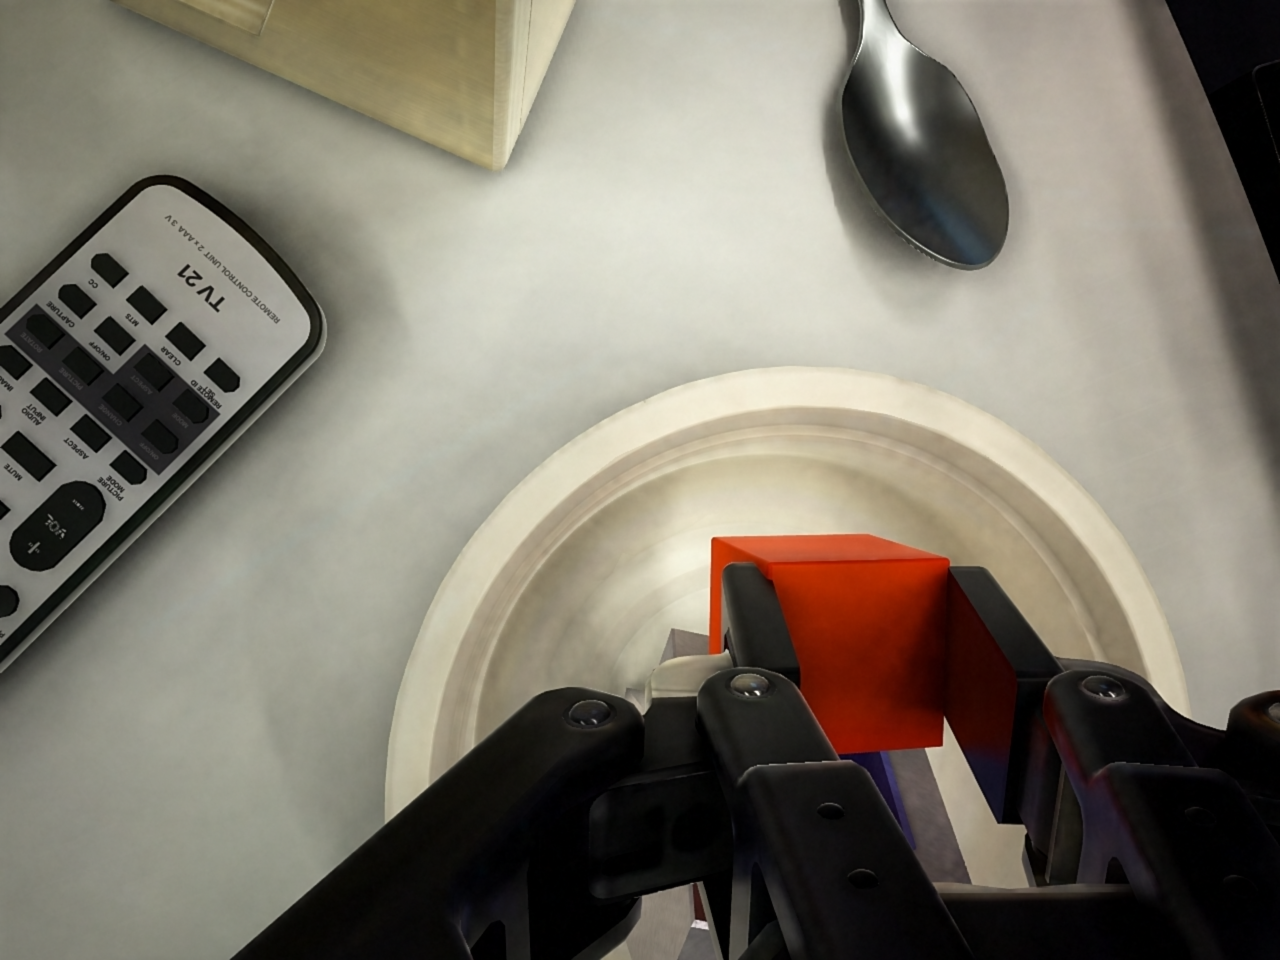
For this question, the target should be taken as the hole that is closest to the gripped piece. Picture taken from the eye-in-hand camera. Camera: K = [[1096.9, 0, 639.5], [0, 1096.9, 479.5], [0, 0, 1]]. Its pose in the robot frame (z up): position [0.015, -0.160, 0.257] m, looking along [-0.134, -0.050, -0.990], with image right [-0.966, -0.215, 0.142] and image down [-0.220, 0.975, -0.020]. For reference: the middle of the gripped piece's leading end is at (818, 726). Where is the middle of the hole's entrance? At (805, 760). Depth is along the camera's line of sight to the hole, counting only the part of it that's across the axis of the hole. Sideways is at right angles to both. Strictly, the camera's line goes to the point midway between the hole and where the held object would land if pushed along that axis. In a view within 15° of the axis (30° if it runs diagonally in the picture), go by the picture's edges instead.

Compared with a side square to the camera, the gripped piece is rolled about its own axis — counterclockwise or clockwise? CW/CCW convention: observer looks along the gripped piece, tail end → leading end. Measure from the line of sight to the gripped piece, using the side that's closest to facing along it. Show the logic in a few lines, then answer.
Across its leading end, its midline runs from (732, 731) to (901, 720)
Square to the camera, that would run from (728, 721) to (910, 730)
So it's rolled about 23° counterclockwise
Answer: counterclockwise
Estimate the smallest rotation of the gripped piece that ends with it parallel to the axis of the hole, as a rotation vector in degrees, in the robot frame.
[-25, -7, -12]
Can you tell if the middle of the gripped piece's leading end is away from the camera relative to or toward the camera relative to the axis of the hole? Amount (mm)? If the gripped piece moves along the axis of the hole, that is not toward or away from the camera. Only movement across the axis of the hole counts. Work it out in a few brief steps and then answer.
Leading end at (818, 726), hole at (805, 760)
Gap along the axis ≈ 13.2 mm
Pushed straight in, it lands at (792, 784)
Its miss has a component of 28.1 px toward the camera
Scale that way ≈ 3.66 px/mm
Offset = 28.1 / 3.66 = 7.7 mm
Answer: toward, 7.7 mm
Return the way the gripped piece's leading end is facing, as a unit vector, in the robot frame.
[-0.22, 0.97, -0.08]
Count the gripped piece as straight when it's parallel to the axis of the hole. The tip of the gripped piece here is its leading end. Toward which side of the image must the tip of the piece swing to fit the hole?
Left
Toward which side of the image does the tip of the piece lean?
Right
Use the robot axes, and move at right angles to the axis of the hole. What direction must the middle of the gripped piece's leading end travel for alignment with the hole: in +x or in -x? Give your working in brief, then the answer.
Move right ≈ 0.4 mm, along [-0.91, 0.21, 0.35]
Move away from the camera ≈ 7.7 mm, along [-0.41, -0.46, -0.79]
x: 0.4 × -0.91 + 7.7 × -0.41 = -3.5 mm
Answer: -x
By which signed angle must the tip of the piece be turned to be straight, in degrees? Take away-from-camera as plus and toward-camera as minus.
+18°
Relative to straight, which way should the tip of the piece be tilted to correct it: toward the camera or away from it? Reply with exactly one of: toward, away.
away
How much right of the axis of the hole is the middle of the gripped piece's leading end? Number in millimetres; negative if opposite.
-0.4
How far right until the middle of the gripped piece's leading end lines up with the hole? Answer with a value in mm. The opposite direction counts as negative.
0.4
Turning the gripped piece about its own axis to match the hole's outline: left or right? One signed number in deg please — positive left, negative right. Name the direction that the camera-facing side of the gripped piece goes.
9
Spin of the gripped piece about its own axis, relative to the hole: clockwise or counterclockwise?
counterclockwise
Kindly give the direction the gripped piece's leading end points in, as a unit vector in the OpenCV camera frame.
[0.00, 1.00, 0.06]
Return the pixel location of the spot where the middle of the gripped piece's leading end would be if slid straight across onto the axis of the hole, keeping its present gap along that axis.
(831, 702)
